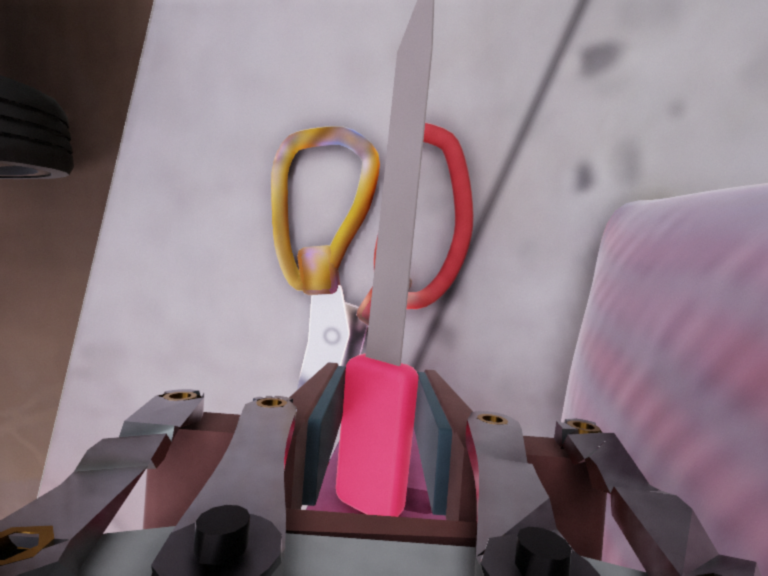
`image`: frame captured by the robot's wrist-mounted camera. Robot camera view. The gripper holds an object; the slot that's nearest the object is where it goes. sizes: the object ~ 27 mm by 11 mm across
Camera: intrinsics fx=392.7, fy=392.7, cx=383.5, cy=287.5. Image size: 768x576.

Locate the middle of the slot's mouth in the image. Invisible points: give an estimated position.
(397, 496)

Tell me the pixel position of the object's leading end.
(368, 506)

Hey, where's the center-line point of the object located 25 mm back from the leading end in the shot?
(374, 445)

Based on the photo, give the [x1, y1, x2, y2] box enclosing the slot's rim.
[358, 480, 434, 515]

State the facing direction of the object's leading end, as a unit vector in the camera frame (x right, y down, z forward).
[-0.09, 0.99, 0.14]

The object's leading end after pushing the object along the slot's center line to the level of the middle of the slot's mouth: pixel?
(368, 509)

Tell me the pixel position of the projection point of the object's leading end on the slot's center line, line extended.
(397, 494)

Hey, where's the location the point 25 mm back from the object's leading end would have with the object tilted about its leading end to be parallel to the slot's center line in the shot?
(373, 447)

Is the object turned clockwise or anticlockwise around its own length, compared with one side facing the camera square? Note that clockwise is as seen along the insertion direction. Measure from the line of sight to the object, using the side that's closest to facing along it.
Clockwise

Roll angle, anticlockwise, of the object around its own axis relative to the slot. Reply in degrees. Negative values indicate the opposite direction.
-22

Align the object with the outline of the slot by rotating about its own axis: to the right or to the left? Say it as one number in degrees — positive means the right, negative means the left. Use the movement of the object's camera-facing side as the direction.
22

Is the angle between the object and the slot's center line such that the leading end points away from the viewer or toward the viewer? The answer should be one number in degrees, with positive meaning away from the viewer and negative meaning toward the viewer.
-2

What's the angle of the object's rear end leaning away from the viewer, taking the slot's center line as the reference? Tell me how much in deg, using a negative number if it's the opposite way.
2

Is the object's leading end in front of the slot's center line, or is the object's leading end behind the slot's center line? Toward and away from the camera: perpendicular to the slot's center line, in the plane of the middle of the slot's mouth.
In front

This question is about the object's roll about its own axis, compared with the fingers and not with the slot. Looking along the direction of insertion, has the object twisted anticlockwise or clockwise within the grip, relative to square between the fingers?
clockwise
